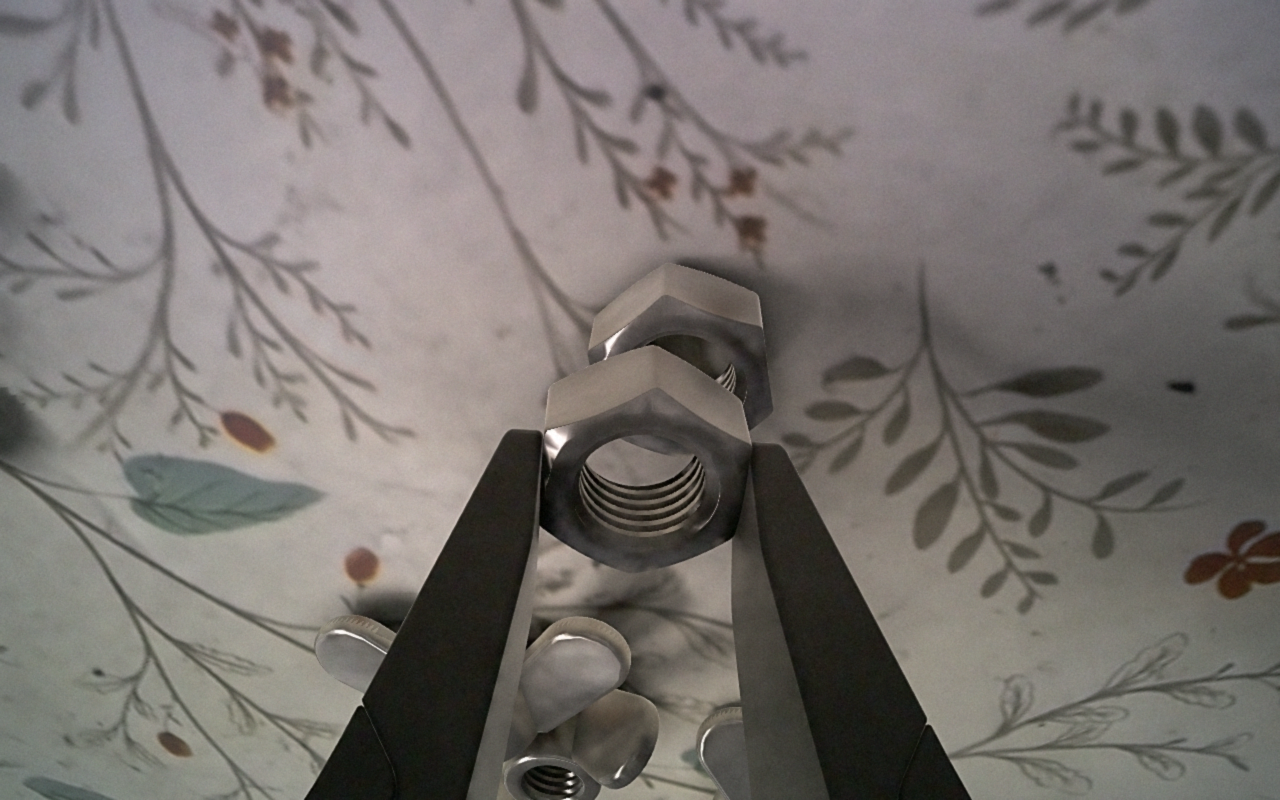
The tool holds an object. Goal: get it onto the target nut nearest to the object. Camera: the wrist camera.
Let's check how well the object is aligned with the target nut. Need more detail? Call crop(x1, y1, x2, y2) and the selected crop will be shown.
crop(410, 170, 840, 600)
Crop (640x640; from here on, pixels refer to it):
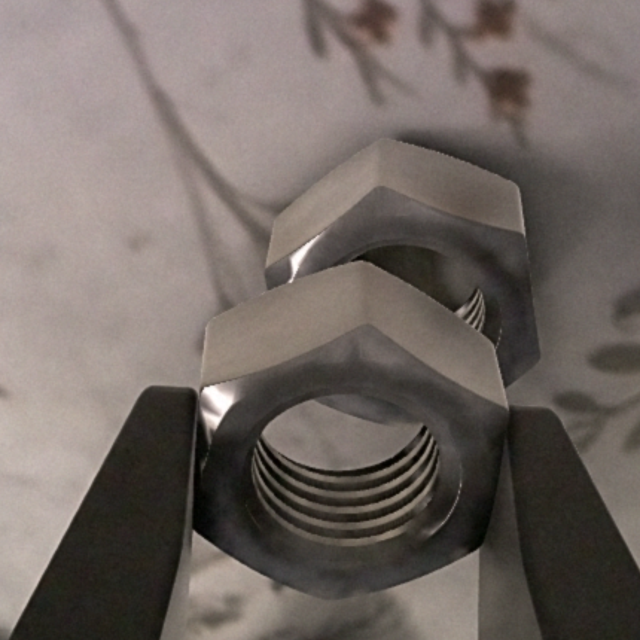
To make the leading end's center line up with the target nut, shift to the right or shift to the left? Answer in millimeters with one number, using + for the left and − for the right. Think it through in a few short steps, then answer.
Leading end at (342, 392), target nut at (403, 324)
Gap along the axis ≈ 10.1 mm
Pushed straight on, it lands at (348, 326)
Its miss has a component of 55.2 px to the left
Scale that way ≈ 11.31 px/mm
Offset = 55.2 / 11.31 = 4.9 mm
=> -4.9
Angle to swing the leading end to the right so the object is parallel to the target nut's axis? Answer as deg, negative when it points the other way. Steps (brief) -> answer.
Leading end at (342, 392)
10 mm back along its center line: (346, 465)
If it were straight, that would be at (335, 468)
The difference has a component of 10.7 px to the right
At about 13.13 px/mm, that's 10.7 / 13.13 = 0.8 mm
Its rear end leans asin(0.8 / 10) = 5° that way, so its leading end points to the left
=> 5
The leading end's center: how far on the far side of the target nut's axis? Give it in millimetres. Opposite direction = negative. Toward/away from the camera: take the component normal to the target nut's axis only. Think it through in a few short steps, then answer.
Leading end at (342, 392), target nut at (403, 324)
Gap along the axis ≈ 10.1 mm
Pushed straight on, it lands at (348, 326)
Its miss has a component of 5.1 px further from the camera
Scale that way ≈ 9.53 px/mm
Offset = 5.1 / 9.53 = 0.5 mm
=> 0.5
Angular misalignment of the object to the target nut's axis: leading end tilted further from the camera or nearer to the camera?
further
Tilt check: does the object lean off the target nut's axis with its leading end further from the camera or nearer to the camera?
further
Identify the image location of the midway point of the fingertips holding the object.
(331, 426)
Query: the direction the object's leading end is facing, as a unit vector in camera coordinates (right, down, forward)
[-0.03, -0.53, 0.85]
